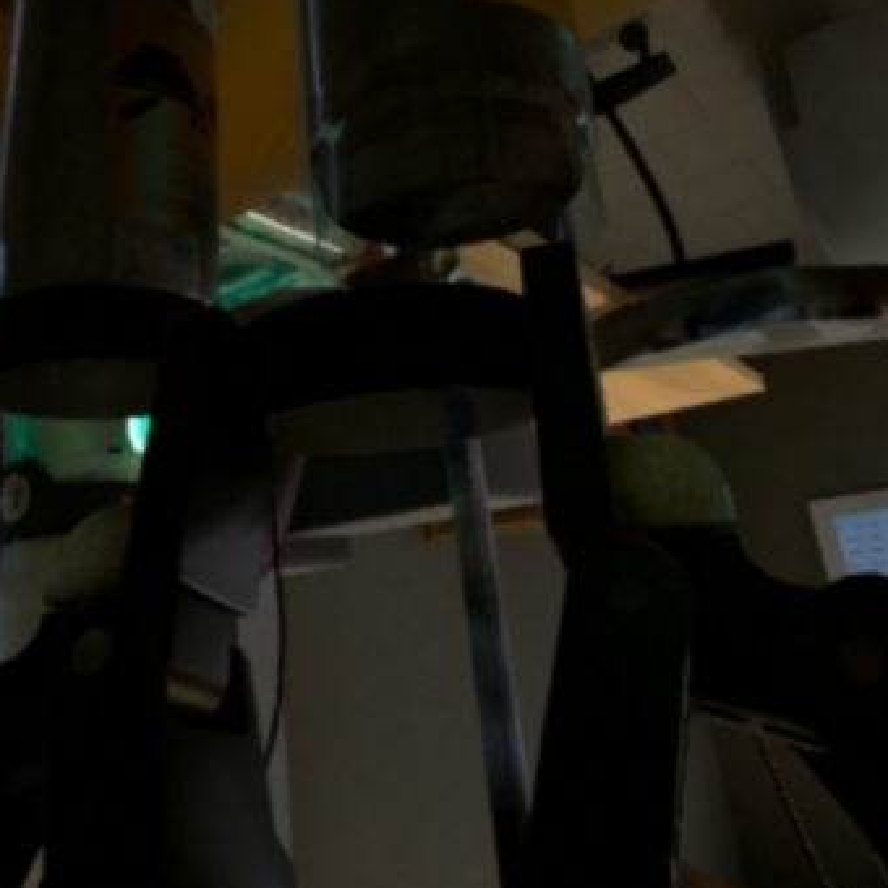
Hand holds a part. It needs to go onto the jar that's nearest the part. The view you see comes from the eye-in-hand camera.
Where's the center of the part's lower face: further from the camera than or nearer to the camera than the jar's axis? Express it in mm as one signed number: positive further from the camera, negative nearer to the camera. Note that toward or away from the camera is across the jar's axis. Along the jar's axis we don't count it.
10.9
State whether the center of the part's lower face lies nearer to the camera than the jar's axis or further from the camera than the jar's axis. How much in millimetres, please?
Further, 10.9 mm
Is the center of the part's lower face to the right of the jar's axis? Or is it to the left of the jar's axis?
Left
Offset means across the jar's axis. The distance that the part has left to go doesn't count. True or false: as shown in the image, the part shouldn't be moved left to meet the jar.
True
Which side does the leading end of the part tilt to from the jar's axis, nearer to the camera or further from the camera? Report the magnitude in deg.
Nearer, 1°
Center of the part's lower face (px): (390, 336)
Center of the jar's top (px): (454, 194)
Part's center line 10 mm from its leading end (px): (396, 404)
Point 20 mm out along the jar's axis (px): (472, 329)
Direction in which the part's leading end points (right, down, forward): [-0.11, -0.93, 0.35]
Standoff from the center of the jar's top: 16.1 mm
